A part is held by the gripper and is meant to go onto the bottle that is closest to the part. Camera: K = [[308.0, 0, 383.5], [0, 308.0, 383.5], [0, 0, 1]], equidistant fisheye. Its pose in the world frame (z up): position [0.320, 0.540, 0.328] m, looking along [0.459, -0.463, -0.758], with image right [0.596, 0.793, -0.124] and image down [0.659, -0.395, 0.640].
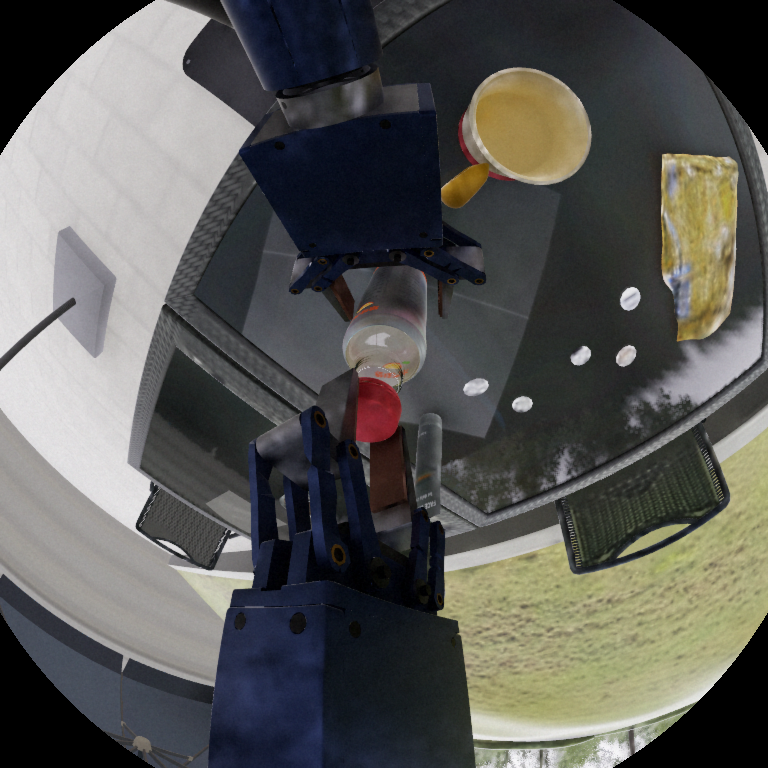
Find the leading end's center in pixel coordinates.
(369, 400)
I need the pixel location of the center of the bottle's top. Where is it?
(376, 385)
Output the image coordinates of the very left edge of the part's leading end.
(338, 393)
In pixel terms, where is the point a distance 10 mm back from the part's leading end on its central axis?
(366, 412)
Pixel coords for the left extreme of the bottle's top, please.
(352, 379)
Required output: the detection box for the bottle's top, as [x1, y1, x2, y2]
[352, 365, 400, 402]
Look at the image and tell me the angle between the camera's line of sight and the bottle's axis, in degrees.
41
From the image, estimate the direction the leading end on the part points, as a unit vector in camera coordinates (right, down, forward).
[0.12, -0.65, 0.75]
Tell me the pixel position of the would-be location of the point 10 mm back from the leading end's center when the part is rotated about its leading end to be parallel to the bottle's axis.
(366, 412)
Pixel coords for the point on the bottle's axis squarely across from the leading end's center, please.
(373, 397)
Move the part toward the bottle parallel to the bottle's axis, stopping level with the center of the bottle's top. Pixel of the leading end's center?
(372, 387)
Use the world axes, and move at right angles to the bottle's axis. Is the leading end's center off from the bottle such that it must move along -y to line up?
no
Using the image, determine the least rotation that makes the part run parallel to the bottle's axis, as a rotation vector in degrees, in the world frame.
[-1, -1, 0]
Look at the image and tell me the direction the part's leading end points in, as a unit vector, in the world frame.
[-0.01, 0.01, -1.00]
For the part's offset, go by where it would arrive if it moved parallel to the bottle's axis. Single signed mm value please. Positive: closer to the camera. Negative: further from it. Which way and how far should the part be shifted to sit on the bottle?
3
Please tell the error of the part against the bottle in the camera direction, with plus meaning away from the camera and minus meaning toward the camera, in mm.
+3 mm
